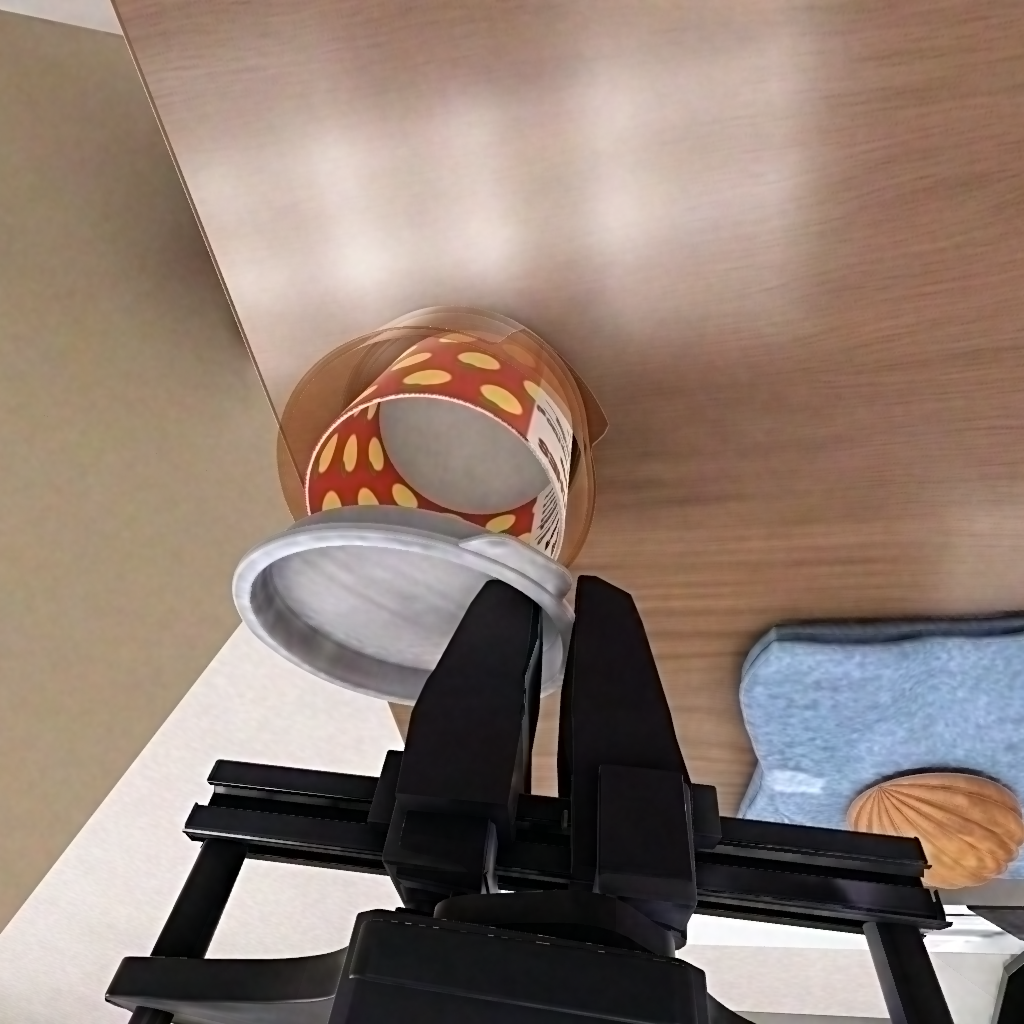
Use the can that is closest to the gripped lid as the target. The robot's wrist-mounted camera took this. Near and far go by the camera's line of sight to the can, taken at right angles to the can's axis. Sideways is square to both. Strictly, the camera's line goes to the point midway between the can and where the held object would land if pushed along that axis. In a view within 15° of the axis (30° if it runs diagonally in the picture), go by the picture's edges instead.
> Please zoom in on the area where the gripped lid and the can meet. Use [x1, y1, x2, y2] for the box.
[110, 310, 640, 840]
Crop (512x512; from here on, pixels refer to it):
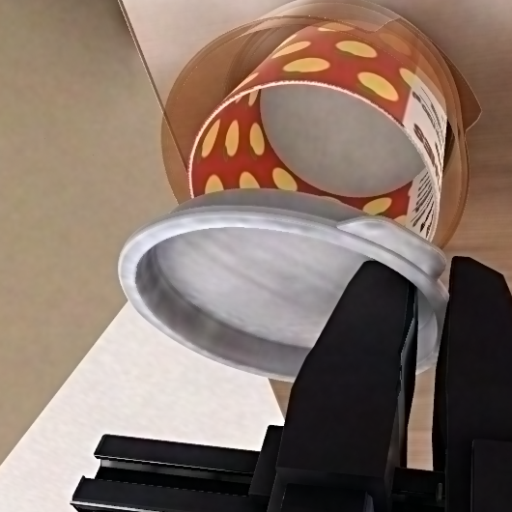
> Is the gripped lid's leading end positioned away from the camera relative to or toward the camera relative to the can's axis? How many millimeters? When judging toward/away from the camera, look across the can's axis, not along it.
away, 3 mm
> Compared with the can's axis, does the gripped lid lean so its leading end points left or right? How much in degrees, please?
left, 7.6°
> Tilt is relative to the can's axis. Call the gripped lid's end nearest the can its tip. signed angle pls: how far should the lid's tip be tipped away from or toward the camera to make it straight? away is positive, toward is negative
+17.5°
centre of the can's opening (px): (311, 202)
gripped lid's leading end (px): (298, 280)
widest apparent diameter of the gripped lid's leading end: 289 px
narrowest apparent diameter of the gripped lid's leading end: 148 px
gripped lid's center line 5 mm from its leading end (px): (293, 301)
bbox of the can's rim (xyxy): [191, 84, 433, 296]
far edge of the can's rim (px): (275, 287)
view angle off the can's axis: 34.6°
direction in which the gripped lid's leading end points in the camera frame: [0.11, -0.76, 0.64]
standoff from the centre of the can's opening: 24 mm
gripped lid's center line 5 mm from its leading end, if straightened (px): (292, 295)
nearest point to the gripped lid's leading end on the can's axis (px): (282, 263)
